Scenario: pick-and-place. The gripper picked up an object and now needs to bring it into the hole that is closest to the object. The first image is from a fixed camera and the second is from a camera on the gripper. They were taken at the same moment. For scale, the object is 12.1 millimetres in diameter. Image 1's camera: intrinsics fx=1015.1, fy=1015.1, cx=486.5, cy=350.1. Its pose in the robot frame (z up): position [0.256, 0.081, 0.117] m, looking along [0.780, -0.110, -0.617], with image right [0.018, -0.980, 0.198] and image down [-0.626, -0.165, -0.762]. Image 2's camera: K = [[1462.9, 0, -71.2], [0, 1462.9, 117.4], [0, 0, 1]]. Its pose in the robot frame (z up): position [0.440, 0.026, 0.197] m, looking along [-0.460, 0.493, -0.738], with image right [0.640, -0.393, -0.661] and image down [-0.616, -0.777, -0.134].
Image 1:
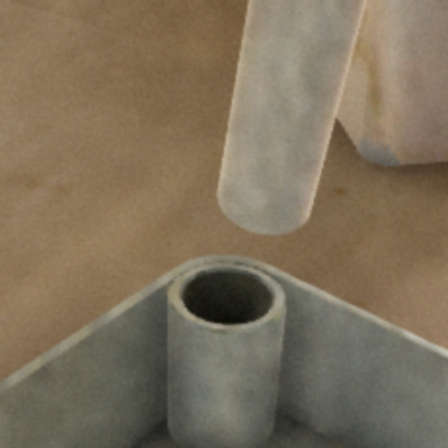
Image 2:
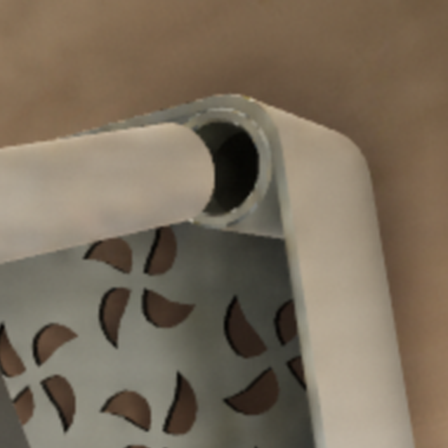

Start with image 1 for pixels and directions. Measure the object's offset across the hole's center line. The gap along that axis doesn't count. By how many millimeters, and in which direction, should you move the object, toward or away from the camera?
0.7 mm toward the camera
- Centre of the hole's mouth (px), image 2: (215, 167)
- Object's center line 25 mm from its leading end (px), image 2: (39, 197)
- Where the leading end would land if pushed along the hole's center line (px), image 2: (237, 184)
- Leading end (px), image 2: (174, 172)
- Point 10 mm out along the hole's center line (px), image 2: (175, 158)
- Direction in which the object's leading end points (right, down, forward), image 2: [0.72, -0.09, 0.69]

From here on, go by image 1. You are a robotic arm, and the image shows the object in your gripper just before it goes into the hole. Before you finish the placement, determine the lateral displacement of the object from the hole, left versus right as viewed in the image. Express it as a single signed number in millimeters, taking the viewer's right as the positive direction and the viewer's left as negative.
+4.1 mm

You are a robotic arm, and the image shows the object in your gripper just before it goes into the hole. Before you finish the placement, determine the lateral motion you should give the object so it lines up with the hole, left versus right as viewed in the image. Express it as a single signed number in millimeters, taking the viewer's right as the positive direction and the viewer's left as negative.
-4.1 mm
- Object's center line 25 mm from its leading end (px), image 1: (297, 47)
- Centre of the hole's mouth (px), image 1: (227, 295)

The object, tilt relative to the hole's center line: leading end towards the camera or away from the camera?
Away
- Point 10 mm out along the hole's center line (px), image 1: (230, 236)
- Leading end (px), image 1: (264, 202)

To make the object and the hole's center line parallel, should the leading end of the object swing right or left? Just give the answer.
Right
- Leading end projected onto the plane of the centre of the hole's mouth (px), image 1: (257, 294)
